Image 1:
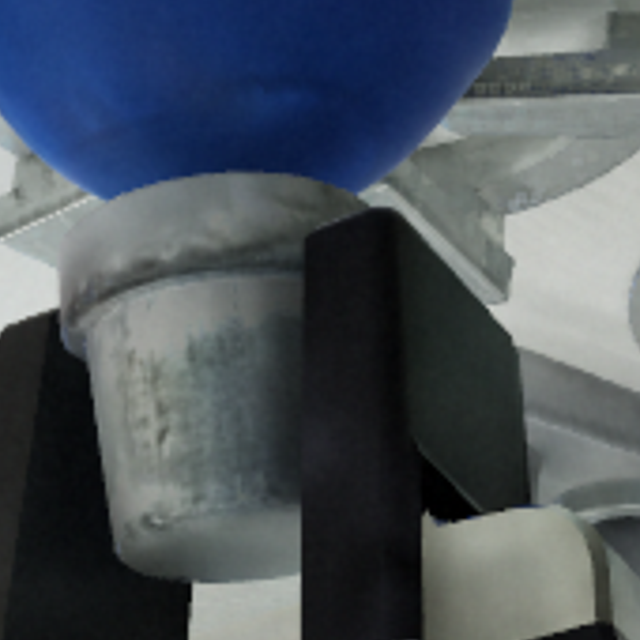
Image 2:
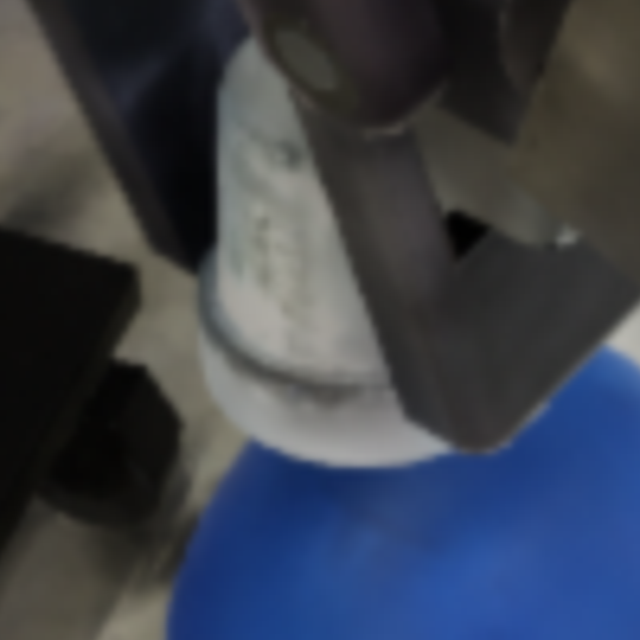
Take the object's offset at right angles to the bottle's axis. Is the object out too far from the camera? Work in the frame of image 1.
No

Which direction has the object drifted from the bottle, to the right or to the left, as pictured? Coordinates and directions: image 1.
It has drifted to the right.

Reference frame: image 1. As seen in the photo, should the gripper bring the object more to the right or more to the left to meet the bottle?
It should bring it more to the left.

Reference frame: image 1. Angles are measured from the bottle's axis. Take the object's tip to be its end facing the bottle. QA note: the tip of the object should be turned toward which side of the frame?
Right
